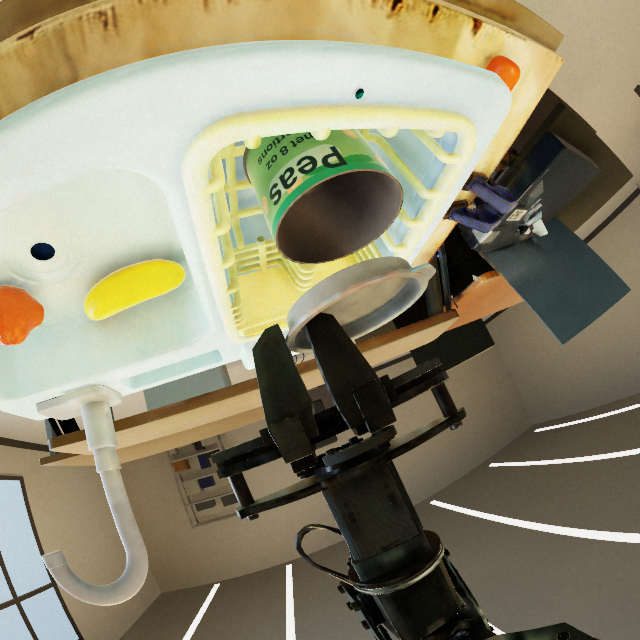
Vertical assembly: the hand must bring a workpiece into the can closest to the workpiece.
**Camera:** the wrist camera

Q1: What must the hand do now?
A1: Shift the workpiece 12 mm right and 6 mm towards the camera. Then guide it straight in.
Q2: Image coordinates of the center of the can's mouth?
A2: [342, 222]
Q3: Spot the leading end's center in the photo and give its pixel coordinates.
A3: [349, 297]
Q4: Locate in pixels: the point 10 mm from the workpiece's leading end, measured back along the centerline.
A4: [359, 317]
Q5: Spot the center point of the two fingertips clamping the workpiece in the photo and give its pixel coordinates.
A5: [290, 325]
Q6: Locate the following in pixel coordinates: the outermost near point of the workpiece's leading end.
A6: [333, 272]
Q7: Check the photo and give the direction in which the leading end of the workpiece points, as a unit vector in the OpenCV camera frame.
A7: [-0.39, -0.86, 0.33]
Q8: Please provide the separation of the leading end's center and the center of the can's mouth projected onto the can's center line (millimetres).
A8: 32 mm
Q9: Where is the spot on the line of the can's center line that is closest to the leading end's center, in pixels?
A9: [373, 279]
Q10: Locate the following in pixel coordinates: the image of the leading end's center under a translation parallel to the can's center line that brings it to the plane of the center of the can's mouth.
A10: [322, 240]
